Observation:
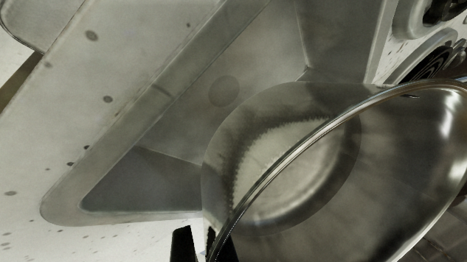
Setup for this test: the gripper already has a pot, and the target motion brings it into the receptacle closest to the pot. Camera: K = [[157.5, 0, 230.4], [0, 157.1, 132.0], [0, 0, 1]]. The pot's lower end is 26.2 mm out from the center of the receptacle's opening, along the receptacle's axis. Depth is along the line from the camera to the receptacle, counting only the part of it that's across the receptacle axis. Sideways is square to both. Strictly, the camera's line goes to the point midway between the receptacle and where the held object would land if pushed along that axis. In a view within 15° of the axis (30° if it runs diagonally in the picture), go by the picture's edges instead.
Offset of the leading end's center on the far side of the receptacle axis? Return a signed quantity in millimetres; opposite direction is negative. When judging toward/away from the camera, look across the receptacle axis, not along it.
0.1

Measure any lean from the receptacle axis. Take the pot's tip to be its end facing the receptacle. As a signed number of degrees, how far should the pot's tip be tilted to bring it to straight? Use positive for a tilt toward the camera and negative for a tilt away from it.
+24°

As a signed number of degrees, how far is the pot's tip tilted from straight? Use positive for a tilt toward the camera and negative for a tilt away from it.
-24°

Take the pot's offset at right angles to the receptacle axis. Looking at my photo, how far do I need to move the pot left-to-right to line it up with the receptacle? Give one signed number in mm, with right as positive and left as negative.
+7.7 mm

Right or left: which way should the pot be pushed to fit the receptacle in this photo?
It should be pushed to the right.
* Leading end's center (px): (277, 161)
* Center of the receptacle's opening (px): (264, 132)
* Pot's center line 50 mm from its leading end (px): (333, 217)
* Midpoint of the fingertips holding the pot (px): (203, 237)
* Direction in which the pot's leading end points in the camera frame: [-0.28, -0.39, 0.88]
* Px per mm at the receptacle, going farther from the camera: 0.6
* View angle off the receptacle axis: 60°
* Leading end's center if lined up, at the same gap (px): (285, 154)
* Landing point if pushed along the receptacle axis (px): (257, 138)
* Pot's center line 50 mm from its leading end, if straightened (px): (335, 226)
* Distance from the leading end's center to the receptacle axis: 7.7 mm
